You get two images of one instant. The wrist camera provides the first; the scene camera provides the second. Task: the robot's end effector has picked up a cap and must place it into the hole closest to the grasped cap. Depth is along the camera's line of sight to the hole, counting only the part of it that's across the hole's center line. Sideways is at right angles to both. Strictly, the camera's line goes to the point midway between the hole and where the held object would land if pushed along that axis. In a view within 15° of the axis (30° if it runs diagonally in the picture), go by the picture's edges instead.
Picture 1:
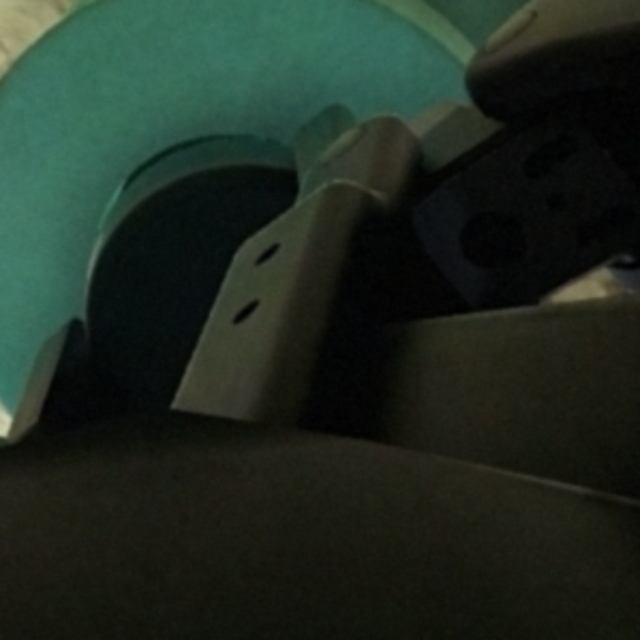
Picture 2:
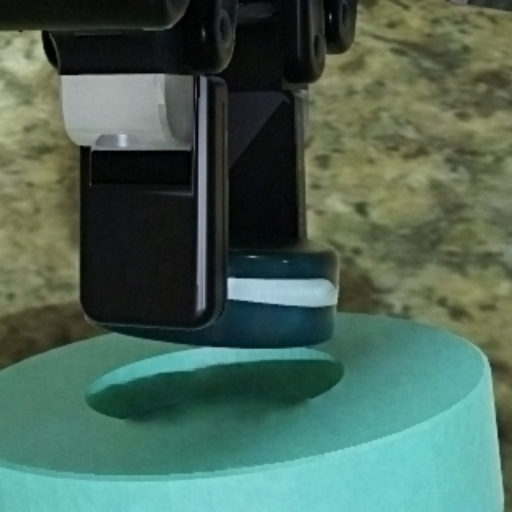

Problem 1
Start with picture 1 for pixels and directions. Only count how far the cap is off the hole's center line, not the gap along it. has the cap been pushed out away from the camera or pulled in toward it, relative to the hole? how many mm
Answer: pulled in toward the camera, 2.9 mm
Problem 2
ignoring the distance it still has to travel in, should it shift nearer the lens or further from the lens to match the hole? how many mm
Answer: further from the lens, 2.9 mm
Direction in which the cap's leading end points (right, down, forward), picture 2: [-0.06, 1.00, 0.03]
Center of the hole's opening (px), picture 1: (236, 277)
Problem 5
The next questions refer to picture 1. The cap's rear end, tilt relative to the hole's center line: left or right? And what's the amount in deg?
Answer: 11° right
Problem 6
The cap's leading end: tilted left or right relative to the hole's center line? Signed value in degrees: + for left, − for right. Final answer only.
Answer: +11
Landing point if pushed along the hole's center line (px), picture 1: (247, 261)
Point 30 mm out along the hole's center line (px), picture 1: (198, 363)
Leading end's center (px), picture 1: (238, 282)
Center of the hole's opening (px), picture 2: (213, 380)
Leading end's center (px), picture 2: (208, 326)
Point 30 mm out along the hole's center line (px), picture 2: (191, 198)
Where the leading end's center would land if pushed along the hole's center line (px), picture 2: (214, 375)
